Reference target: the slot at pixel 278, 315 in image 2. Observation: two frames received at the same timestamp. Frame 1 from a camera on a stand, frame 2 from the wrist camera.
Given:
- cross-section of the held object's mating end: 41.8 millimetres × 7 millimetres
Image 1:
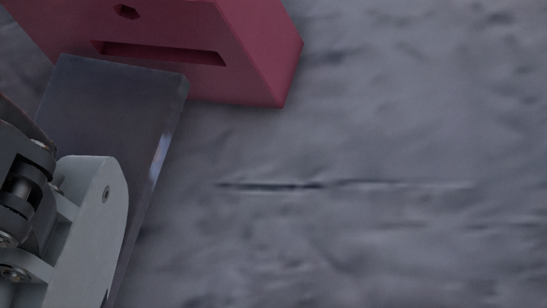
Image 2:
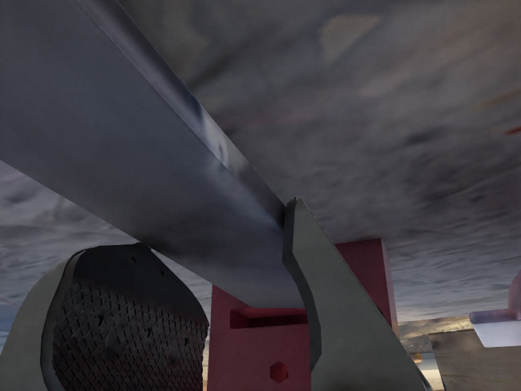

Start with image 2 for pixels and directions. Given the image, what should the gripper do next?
Roll the held object 5° counterclockwise, as seen from its tail end. Shift the held object 11.5 mm left and 4.3 mm down in the image. Then push it straight in.

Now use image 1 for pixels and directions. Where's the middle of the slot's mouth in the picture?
(156, 53)

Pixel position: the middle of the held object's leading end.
(125, 66)

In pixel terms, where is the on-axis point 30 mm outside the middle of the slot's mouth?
(123, 143)

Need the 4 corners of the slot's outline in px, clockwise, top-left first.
(87, 39), (217, 51), (227, 66), (99, 54)

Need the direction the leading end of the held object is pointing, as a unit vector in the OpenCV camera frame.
[0.29, -0.88, 0.37]

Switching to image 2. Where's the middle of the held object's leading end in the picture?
(302, 300)

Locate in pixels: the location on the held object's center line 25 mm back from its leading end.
(281, 283)

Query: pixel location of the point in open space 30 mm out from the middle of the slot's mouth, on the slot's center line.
(248, 297)

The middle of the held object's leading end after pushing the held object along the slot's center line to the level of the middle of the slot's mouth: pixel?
(304, 302)

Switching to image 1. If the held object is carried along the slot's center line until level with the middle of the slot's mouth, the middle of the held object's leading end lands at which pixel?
(128, 57)

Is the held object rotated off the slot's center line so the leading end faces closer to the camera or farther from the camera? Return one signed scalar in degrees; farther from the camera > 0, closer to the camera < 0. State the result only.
-1

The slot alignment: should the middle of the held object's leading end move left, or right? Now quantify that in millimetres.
7.2 mm right
